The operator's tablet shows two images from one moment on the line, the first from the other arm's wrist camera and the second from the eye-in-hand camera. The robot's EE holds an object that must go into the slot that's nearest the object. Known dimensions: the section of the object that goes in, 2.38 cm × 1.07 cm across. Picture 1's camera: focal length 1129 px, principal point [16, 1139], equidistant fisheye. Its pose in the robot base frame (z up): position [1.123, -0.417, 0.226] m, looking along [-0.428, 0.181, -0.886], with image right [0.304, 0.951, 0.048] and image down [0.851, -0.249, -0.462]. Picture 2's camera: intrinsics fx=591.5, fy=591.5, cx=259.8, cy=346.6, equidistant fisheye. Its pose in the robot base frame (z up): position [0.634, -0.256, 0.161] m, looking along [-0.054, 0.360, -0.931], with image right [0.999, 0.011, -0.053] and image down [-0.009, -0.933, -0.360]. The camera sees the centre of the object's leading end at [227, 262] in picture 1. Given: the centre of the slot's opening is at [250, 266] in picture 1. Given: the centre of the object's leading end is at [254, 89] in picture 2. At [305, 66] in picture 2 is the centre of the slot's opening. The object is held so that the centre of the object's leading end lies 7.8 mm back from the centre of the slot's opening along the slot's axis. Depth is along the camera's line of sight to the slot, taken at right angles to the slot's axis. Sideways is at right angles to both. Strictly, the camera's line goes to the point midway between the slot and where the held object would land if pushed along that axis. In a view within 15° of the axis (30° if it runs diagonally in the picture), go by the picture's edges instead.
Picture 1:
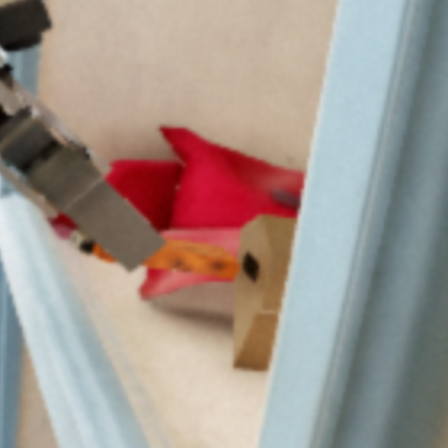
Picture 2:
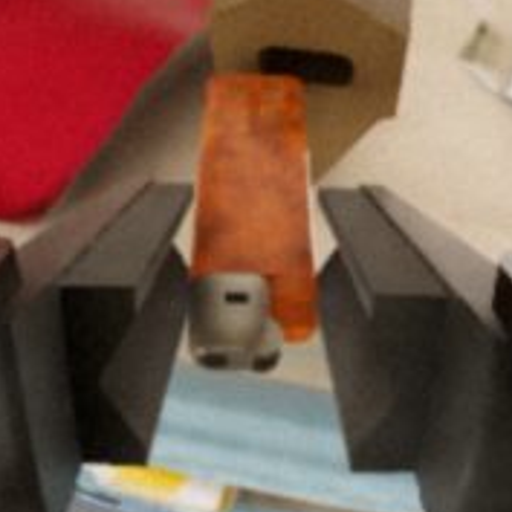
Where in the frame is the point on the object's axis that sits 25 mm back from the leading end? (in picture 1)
[181, 255]
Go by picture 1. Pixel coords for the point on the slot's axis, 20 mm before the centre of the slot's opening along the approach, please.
[209, 262]
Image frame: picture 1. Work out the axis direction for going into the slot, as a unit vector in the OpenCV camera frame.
[0.99, -0.07, 0.09]
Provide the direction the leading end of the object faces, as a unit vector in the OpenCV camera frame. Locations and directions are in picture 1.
[0.93, -0.20, 0.30]
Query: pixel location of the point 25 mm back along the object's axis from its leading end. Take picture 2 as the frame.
[254, 154]
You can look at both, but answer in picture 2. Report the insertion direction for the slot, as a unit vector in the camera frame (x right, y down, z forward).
[0.21, -0.92, 0.34]
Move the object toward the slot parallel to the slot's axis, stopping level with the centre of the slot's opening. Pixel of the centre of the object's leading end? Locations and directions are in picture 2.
[261, 69]
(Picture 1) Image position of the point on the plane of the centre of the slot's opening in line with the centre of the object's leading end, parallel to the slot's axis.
[243, 264]
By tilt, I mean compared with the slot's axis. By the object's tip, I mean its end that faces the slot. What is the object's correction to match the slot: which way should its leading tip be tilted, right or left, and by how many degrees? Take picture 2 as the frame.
Right, 11 degrees
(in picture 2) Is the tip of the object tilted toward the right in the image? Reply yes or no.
no
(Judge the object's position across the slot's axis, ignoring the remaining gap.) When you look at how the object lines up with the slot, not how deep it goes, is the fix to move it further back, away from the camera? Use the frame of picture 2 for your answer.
No
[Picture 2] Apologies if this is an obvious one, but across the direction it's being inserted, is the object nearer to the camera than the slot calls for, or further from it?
further
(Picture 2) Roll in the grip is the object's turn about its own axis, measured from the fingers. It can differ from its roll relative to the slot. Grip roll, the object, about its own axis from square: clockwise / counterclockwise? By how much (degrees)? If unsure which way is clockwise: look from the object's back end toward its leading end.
Clockwise, 1 deg
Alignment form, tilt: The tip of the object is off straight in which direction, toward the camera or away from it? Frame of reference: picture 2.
The tip is off straight by 11° away from the camera.
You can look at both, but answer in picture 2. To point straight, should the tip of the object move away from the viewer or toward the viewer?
toward
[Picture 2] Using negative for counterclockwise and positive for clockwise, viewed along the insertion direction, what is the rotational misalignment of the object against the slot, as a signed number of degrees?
+5°
